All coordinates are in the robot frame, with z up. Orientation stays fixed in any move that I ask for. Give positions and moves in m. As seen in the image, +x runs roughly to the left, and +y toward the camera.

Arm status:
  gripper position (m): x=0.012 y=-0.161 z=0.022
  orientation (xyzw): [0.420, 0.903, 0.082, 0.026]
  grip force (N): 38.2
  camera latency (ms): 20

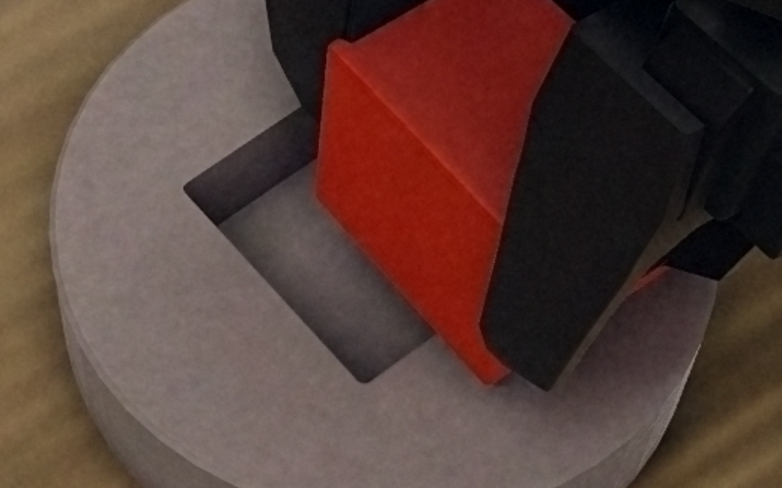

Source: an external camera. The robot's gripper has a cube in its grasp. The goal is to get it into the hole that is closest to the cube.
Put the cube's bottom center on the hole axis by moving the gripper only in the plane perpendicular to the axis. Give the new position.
x=0.025 y=-0.163 z=0.022
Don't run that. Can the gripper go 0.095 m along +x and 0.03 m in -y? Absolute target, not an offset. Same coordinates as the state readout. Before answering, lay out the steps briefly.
Now at x=0.012 y=-0.161 z=0.022
Move by x=0.095 y=-0.030 z=0.000
x: 0.012 + 0.095 = 0.107
y: -0.161 - 0.030 = -0.191
z: 0.022 + 0.000 = 0.022
Final answer: x=0.107 y=-0.191 z=0.022
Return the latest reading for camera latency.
20 ms
